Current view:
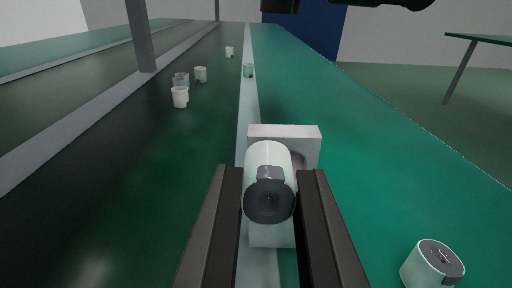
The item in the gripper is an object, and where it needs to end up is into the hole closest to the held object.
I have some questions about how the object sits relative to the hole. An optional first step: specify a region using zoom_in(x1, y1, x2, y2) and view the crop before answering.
zoom_in(160, 80, 340, 260)
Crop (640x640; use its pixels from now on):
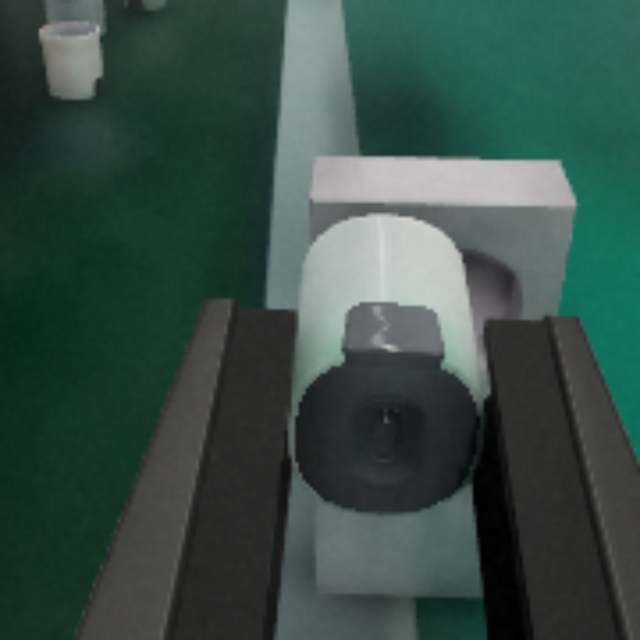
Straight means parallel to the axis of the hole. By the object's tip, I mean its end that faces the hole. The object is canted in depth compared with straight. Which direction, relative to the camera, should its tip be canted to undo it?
Toward the camera
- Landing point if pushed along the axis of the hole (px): (381,245)
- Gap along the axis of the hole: 15 mm
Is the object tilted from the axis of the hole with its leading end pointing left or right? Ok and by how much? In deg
0 deg
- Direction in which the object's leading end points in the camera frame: [0.03, -0.48, 0.88]
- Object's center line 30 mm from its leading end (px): (385,414)
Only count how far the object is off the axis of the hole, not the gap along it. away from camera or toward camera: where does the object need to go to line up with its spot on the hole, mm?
away from camera, 17 mm
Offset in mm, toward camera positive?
17 mm
